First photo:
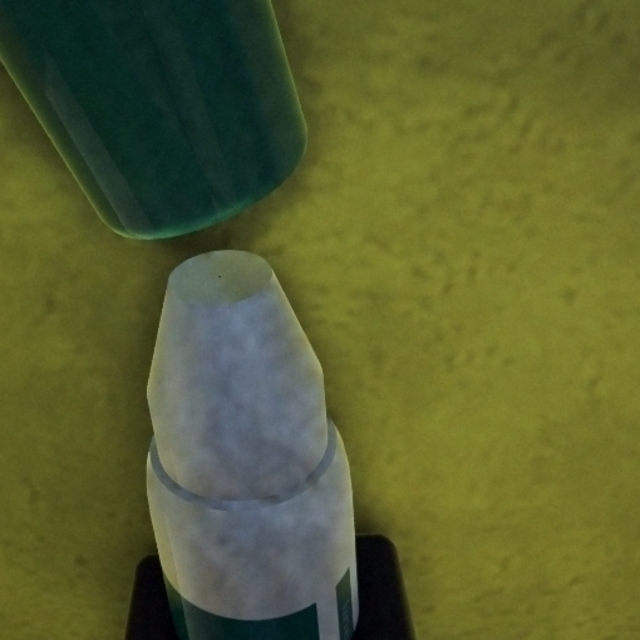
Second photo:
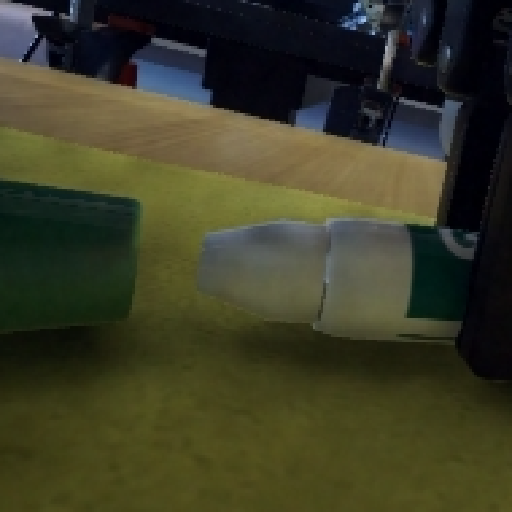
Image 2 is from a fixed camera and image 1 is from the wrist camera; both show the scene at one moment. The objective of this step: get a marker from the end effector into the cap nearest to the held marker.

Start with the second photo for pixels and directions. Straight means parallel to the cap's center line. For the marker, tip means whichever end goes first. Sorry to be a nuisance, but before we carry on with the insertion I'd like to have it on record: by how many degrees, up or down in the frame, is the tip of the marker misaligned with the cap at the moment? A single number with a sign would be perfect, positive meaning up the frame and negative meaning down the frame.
+4°
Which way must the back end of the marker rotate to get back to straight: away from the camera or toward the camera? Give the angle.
Away from the camera, 14°
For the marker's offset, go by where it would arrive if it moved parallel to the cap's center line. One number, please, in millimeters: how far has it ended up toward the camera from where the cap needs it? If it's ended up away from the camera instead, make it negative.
+2.0 mm
